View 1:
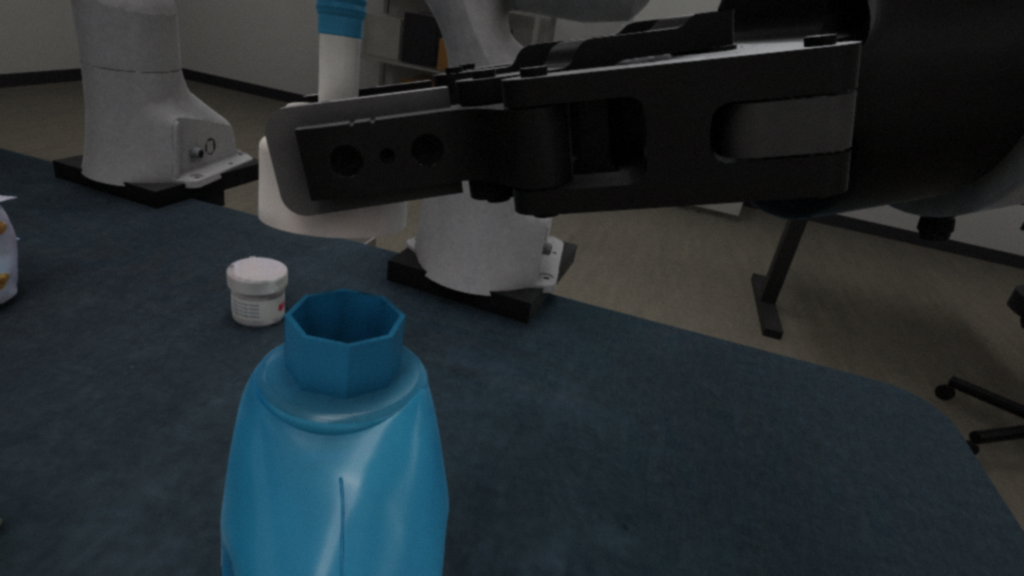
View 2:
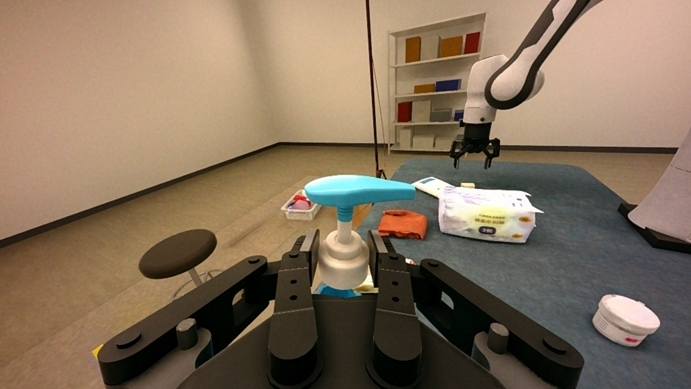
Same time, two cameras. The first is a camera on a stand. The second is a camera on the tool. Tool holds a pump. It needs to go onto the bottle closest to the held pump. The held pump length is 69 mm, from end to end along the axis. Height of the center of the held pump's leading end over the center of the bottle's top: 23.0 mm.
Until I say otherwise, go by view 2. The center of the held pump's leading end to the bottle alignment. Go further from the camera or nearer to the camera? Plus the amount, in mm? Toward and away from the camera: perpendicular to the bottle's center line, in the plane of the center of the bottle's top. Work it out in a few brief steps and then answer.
View 2: lower end at (343, 269), bottle at (335, 297)
View 1: lower end at (334, 219), bottle at (346, 315)
Let g be the gap along the axis, d the offset away from view 2's camera, and s the offset to the right in view 2
s ≈ 8.6 mm
In view 2 it looks 16.6 mm out along the axis: 0.63 g + 0.78 d - 0.03 s = 16.6
In view 1 it looks 24.0 mm out along the axis: 0.87 g - 0.06 d + 0.49 s = 24.0
Solving: g = 23.0 mm, d = 3.1 mm
=> nearer, 3.1 mm

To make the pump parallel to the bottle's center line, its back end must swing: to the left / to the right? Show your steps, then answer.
Lower end at (343, 269)
50 mm back along its center line: (345, 208)
If it were straight, that would be at (334, 209)
The difference has a component of 10.2 px to the right
At about 1.62 px/mm, that's 10.2 / 1.62 = 6.3 mm
Its back end leans asin(6.3 / 50) = 7° that way, so its lower end points to the left
=> left
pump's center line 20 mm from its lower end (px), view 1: (337, 138)
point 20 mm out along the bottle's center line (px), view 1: (350, 243)
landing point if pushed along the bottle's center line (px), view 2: (346, 291)
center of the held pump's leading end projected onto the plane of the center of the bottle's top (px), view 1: (332, 299)

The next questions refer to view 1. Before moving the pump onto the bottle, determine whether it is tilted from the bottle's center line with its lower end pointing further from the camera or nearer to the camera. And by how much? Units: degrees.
nearer, 7°

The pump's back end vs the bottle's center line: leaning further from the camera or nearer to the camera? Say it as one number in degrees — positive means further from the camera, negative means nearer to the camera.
7
